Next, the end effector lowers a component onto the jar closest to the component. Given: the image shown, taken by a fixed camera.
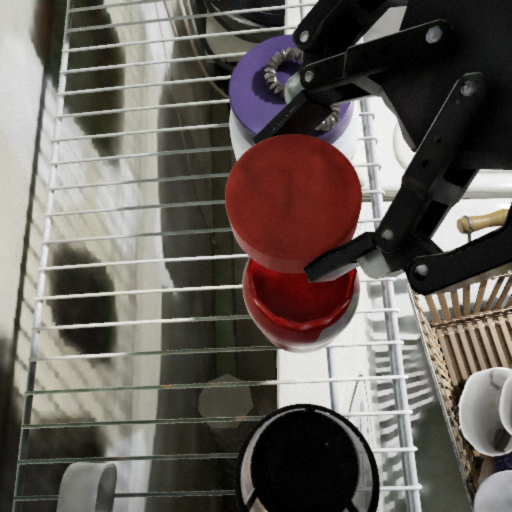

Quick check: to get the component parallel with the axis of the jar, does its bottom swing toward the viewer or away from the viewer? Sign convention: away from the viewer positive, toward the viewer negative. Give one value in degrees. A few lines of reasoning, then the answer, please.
If it were straight, the component would be seen about 22° from end-on
It's seen about 23° from end-on
Its rear end leans 23 - 22 = 1° away from the viewer, so its bottom points toward the viewer
So: 1
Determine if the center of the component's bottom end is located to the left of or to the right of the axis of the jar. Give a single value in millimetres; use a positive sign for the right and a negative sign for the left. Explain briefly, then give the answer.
Bottom at [293, 212], jar at [301, 270]
Gap along the axis ≈ 20.2 mm
Pushed straight on, it lands at [293, 226]
Its miss has a component of 8.9 px to the left
Scale that way ≈ 1.87 px/mm
Offset = 8.9 / 1.87 = 4.8 mm
So: -4.8
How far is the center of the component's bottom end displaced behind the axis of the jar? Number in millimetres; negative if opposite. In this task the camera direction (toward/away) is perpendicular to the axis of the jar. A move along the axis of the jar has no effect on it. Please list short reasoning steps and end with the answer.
Bottom at [293, 212], jar at [301, 270]
Gap along the axis ≈ 20.2 mm
Pushed straight on, it lands at [293, 226]
Its miss has a component of 43.6 px away from the viewer
Scale that way ≈ 1.78 px/mm
Offset = 43.6 / 1.78 = 24.5 mm
So: 24.5
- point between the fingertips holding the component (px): [279, 216]
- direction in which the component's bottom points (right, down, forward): [0.08, 0.30, 0.95]
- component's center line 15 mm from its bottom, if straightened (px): [292, 200]
